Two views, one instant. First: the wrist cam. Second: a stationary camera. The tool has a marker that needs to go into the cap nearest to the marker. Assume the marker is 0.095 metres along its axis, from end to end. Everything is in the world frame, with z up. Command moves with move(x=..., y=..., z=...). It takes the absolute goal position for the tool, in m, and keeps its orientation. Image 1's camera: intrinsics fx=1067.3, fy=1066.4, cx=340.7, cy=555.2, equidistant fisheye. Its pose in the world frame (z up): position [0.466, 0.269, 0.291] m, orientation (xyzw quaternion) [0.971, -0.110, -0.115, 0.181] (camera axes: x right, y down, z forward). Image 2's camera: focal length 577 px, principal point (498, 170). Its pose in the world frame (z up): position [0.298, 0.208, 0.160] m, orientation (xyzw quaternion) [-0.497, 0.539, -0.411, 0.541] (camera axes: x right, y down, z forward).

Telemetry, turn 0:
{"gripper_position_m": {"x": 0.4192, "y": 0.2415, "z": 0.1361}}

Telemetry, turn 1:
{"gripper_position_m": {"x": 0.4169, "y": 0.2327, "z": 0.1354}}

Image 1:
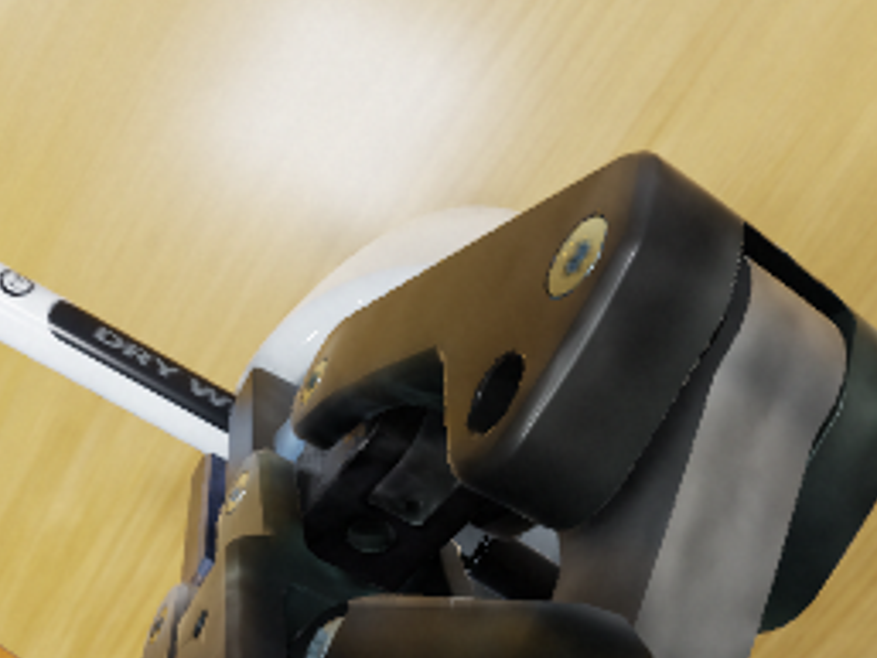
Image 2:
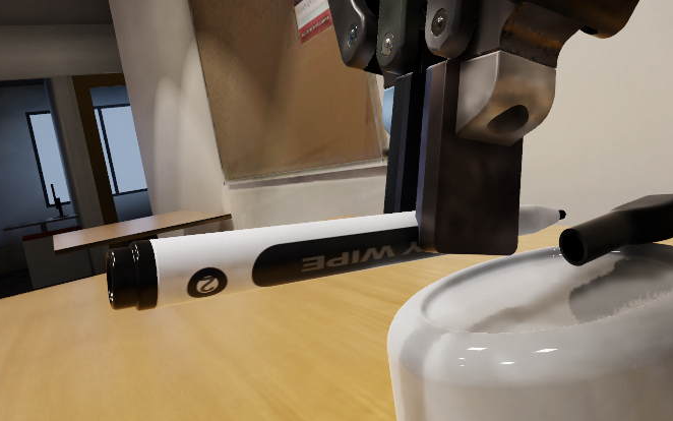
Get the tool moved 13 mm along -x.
move(x=0.4039, y=0.2327, z=0.1354)

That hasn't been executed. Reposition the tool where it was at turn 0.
move(x=0.4192, y=0.2415, z=0.1361)
